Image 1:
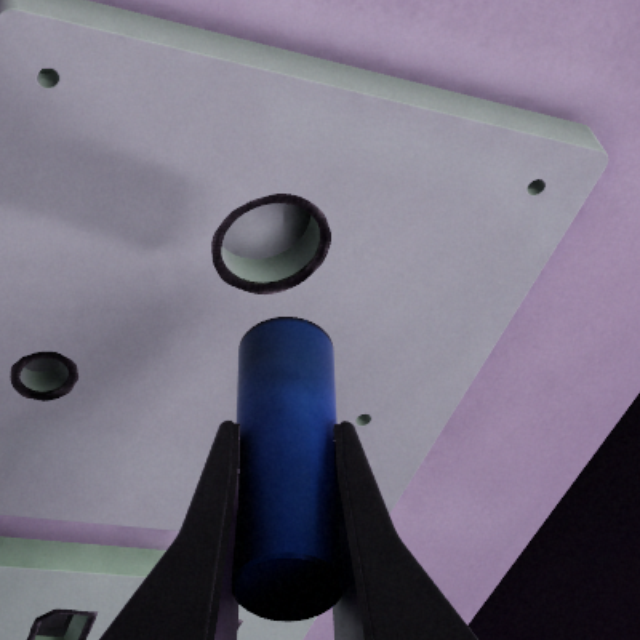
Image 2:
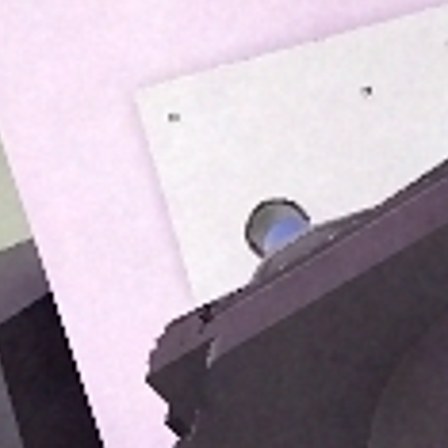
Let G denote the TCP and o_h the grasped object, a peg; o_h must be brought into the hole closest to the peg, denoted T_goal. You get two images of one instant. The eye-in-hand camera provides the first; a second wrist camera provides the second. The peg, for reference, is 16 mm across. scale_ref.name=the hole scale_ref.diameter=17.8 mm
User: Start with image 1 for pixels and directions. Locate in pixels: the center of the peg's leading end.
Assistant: (286, 350)
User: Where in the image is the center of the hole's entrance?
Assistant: (271, 245)
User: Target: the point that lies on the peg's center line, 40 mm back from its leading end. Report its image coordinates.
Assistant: (287, 536)
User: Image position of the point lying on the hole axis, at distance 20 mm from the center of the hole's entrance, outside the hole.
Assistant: (295, 317)
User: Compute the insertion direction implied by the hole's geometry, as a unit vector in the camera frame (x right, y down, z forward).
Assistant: [-0.20, -0.71, 0.68]
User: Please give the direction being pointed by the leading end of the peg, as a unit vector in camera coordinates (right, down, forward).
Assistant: [0.01, -0.73, 0.69]
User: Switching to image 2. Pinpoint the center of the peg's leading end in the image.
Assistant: (291, 242)
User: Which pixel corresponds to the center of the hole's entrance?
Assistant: (277, 231)
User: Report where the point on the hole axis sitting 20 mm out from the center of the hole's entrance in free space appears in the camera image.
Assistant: (278, 239)
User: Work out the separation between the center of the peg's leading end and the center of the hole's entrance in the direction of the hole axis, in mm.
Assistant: 24.5 mm
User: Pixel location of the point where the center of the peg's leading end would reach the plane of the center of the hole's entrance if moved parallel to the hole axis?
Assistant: (290, 232)
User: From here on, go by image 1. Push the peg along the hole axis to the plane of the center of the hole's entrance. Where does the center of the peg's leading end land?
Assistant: (257, 260)
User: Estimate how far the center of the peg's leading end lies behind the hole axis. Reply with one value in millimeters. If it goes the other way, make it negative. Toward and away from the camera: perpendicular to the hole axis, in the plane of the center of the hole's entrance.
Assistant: 2.3
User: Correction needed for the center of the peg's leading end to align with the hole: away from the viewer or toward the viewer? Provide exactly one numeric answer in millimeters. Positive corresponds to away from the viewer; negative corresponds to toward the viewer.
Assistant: -2.3
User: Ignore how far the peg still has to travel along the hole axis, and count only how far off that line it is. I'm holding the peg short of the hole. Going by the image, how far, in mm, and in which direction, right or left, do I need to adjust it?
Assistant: 3.3 mm, right
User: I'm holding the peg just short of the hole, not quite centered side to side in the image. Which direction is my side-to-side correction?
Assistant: Rightward.
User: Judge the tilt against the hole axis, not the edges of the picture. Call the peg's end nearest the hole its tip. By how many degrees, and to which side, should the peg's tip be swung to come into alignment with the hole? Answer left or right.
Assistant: 12 degrees, left
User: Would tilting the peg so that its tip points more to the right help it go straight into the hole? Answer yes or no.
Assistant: no
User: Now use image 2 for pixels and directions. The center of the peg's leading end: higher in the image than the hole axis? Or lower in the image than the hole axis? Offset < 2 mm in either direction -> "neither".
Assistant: neither
